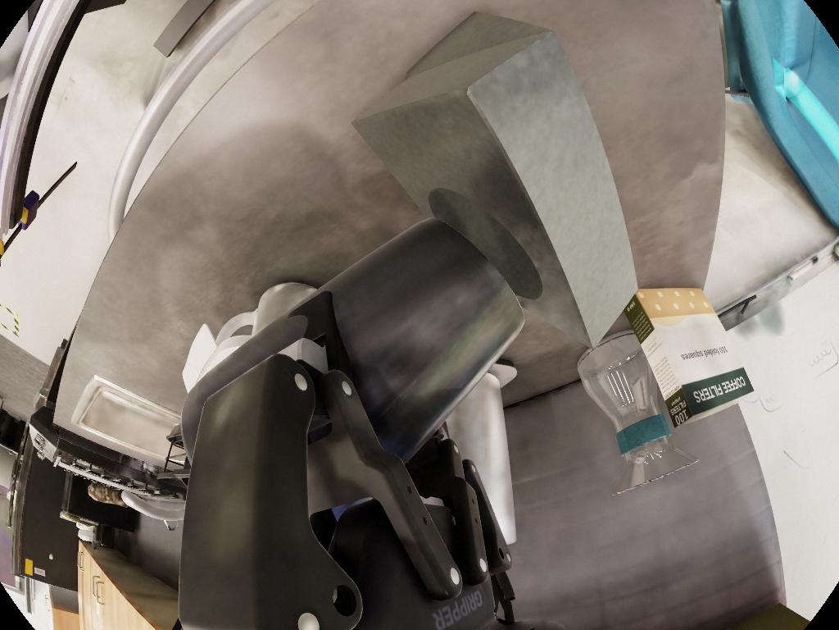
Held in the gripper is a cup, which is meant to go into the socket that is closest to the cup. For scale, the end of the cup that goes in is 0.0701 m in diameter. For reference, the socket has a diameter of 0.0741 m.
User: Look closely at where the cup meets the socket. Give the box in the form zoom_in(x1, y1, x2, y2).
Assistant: zoom_in(340, 80, 740, 480)
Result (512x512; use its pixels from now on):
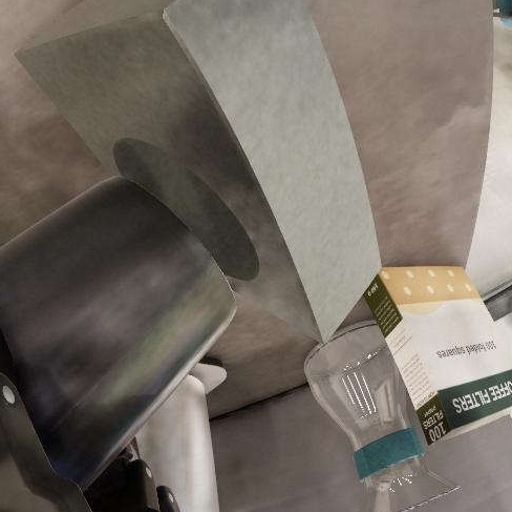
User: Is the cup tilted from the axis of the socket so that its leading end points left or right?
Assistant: right
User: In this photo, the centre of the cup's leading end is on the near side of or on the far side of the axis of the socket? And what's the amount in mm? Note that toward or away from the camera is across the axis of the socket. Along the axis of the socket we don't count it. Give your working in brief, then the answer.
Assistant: Leading end at (172, 246), socket at (183, 212)
Gap along the axis ≈ 18.0 mm
Pushed straight in, it lands at (208, 208)
Its miss has a component of 19.9 px to the near side
Scale that way ≈ 0.9 px/mm
Offset = 19.9 / 0.9 = 22.1 mm
So: near side, 22.1 mm
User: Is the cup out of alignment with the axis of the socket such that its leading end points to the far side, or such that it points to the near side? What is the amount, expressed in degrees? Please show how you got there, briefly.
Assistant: If it were straight, the cup would be seen about 76° from end-on
It's seen about 77° from end-on
Its rear end leans 77 - 76 = 1° to the far side, so its leading end points to the near side
So: near side, 1°
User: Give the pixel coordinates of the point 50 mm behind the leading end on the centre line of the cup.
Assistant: (56, 350)
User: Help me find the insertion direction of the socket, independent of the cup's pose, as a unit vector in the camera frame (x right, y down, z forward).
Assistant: [0.69, -0.72, 0.04]
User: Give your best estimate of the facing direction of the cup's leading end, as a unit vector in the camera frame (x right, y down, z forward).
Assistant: [0.74, -0.67, 0.02]
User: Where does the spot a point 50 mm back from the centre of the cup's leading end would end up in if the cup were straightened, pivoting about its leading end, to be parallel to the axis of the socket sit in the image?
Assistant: (64, 358)
